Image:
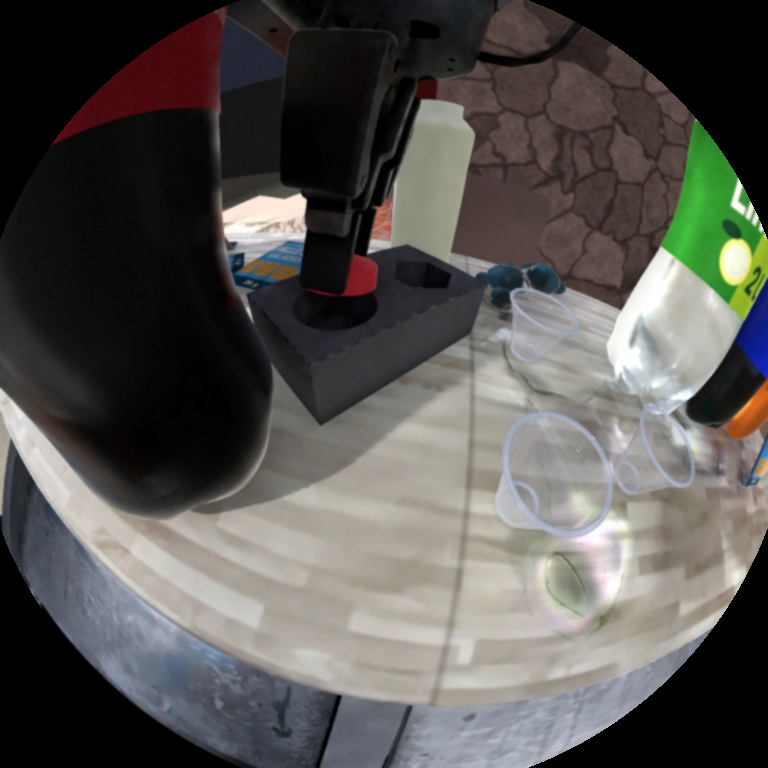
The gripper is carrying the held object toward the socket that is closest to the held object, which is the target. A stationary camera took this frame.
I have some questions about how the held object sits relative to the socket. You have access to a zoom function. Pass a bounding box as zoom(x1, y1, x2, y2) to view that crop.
zoom(260, 230, 430, 400)
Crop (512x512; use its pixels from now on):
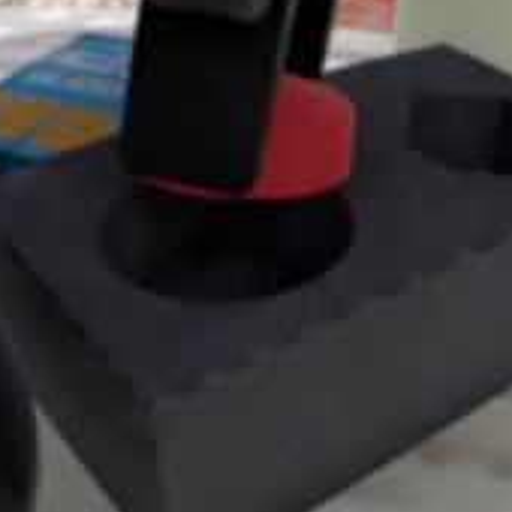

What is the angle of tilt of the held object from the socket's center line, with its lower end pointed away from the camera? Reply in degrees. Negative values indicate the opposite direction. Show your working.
If it were straight, the held object would be seen about 62° from end-on
It's seen about 71° from end-on
Its top leans 71 - 62 = 9° away from the camera, so its lower end points towards the camera
Answer: -9

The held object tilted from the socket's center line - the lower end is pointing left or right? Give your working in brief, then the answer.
Lower end at (240, 159)
10 mm back along its center line: (243, 106)
If it were straight, that would be at (239, 110)
The difference has a component of 4.2 px right
At about 5.78 px/mm, that's 4.2 / 5.78 = 0.7 mm
Its top leans asin(0.7 / 10) = 4° that way, so its lower end points left
Answer: left

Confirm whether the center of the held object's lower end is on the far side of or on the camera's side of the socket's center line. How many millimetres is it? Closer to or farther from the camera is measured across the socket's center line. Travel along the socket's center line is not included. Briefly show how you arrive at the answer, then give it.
Lower end at (240, 159), socket at (225, 222)
Gap along the axis ≈ 3.9 mm
Pushed straight in, it lands at (240, 178)
Its miss has a component of 43.6 px away from the camera
Scale that way ≈ 2.91 px/mm
Offset = 43.6 / 2.91 = 15.0 mm
Answer: 15.0 mm to the far side

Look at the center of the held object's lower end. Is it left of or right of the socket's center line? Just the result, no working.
right
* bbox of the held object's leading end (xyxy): [129, 128, 350, 199]
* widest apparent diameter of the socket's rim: 259 px
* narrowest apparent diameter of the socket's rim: 139 px
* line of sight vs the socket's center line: 58 degrees
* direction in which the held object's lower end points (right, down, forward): [-0.12, 0.77, 0.62]
